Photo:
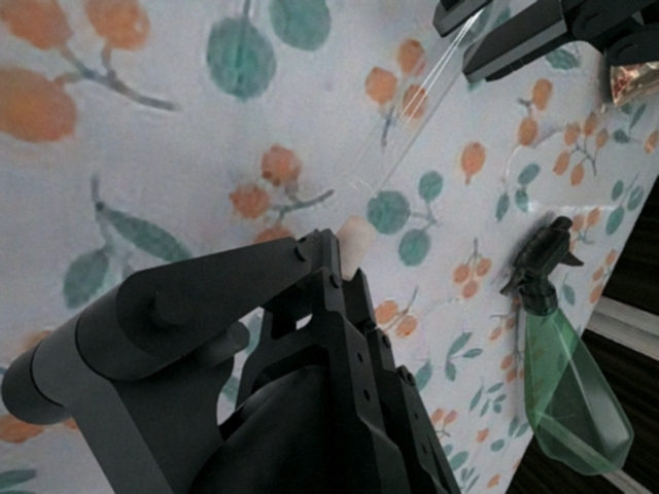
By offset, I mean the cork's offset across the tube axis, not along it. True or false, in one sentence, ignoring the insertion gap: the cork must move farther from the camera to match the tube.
False, it must not move farther from the camera.
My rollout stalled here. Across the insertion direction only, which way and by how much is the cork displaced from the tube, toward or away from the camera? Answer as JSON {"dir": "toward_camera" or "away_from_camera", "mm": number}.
{"dir": "away_from_camera", "mm": 10}
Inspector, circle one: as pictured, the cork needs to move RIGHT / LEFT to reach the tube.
Left
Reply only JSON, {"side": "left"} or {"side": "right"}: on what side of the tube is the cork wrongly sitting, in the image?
{"side": "right"}
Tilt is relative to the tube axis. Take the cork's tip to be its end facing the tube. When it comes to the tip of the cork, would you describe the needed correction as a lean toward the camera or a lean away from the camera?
Toward
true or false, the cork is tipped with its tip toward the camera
false
